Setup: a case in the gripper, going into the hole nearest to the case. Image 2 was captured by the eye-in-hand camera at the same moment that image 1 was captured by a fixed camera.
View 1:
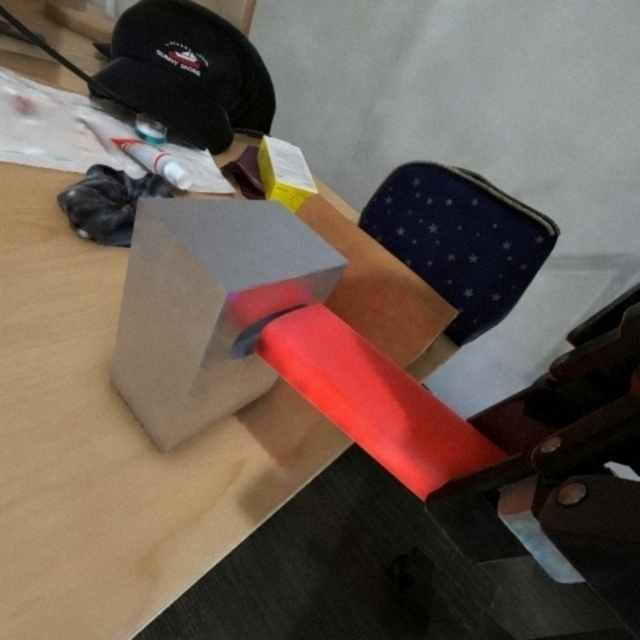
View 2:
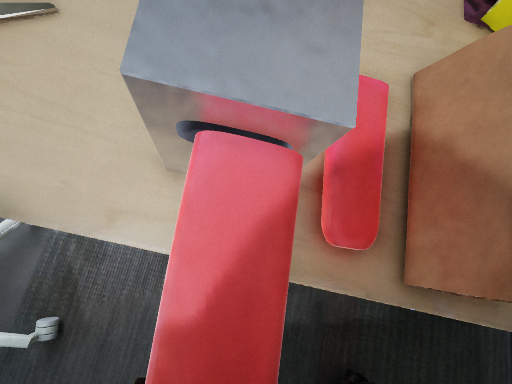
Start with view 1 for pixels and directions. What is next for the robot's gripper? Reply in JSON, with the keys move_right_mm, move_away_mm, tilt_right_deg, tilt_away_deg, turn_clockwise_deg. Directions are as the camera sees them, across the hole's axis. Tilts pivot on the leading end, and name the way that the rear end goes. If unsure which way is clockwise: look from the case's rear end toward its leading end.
{"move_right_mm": -6.5, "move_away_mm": -2.2, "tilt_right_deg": -5, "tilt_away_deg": 6, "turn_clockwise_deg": 0}
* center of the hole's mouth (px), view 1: [273, 329]
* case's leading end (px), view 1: [292, 327]
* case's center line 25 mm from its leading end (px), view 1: [335, 363]
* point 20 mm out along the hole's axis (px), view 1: [305, 362]
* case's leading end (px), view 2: [249, 151]
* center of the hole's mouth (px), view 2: [235, 141]
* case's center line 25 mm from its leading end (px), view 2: [240, 212]
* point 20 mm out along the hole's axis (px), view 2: [227, 189]
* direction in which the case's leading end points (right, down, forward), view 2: [0.13, -0.93, 0.34]
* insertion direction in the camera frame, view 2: [0.14, -0.97, 0.22]
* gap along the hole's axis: 4.2 mm
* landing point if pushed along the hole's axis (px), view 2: [251, 141]
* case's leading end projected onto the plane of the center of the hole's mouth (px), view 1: [285, 320]
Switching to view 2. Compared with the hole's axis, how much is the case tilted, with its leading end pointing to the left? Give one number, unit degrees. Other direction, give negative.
0
